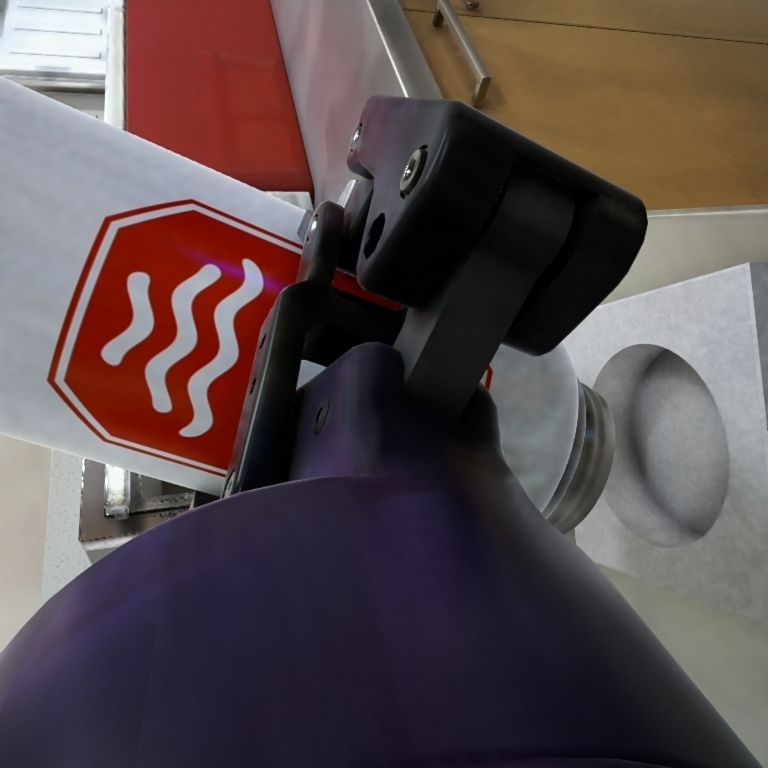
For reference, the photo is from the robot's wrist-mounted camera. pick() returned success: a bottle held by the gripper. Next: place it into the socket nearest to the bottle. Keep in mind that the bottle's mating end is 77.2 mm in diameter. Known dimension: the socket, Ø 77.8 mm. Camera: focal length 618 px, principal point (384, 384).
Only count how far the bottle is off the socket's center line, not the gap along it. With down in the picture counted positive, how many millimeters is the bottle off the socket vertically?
2 mm
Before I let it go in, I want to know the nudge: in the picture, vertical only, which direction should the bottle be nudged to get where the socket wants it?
Up
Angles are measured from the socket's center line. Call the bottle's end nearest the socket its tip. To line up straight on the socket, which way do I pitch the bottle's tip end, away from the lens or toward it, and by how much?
Toward the lens, 6°
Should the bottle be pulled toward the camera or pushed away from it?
pushed
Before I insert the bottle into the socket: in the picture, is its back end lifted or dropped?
Lifted
